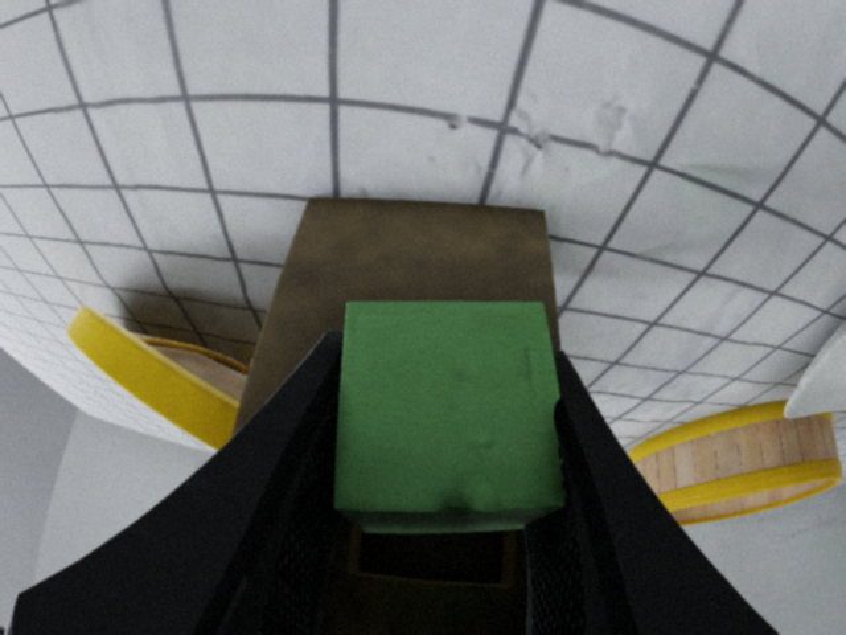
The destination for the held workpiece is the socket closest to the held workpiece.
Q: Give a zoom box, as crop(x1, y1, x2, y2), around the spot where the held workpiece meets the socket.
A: crop(260, 260, 630, 630)
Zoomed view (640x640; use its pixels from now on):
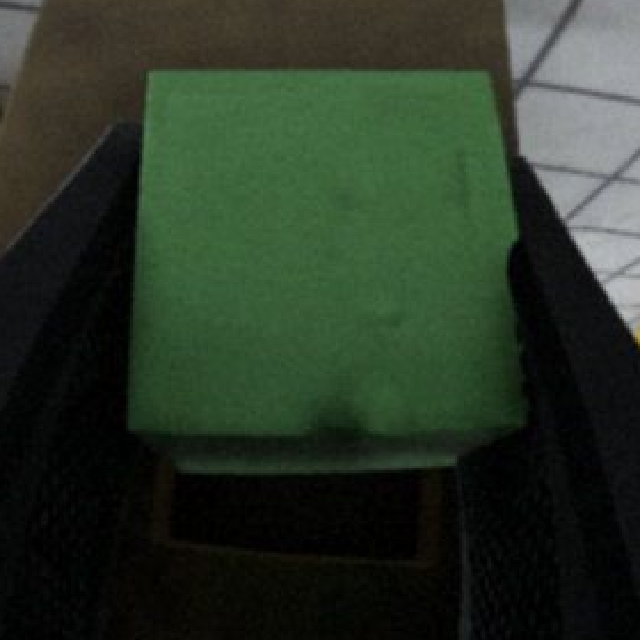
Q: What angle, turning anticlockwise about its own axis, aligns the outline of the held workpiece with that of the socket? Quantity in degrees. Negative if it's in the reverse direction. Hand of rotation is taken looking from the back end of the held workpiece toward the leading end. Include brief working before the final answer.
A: Across its leading end, its midline runs from [183, 336] to [446, 330]
Matched to the socket, that would run from [184, 323] to [447, 343]
So it's rolled about 6° anticlockwise
Final answer: -6
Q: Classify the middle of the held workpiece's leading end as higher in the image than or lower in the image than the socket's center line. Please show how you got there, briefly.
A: Leading end at [316, 335], socket at [304, 416]
Gap along the axis ≈ 0.5 mm
Pushed straight in, it lands at [316, 336]
Its miss has a component of 80.0 px toward the top of the picture
Scale that way ≈ 7.75 px/mm
Offset = 80.0 / 7.75 = 10.3 mm
Final answer: Higher
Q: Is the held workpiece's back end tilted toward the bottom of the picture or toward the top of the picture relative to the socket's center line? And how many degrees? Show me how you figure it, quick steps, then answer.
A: Leading end at [316, 335]
30 mm back along its center line: [331, 244]
If it were straight, that would be at [328, 250]
The difference has a component of 6.1 px toward the top of the picture
At about 10.48 px/mm, that's 6.1 / 10.48 = 0.6 mm
Its back end leans asin(0.6 / 30) = 1° that way, so its leading end points toward the bottom of the picture
Final answer: Up, 1°
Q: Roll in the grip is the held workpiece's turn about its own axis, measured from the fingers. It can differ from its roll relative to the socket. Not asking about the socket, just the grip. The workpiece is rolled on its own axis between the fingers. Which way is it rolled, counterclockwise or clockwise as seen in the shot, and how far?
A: Counterclockwise, 6°
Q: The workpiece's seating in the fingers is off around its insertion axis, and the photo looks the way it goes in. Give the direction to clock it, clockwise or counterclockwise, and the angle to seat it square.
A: clockwise, 6°
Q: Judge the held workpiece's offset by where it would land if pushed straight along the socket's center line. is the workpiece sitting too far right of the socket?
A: yes
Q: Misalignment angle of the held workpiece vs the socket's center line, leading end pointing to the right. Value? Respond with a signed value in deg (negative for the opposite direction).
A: -1
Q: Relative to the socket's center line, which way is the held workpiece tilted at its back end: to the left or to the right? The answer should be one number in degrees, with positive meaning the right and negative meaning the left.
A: 1
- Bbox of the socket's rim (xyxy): [147, 269, 445, 565]
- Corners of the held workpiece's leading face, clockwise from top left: [188, 211], [432, 207], [458, 465], [179, 473]
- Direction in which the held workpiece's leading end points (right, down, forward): [0.00, 0.56, 0.83]
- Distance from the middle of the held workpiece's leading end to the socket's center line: 10.4 mm
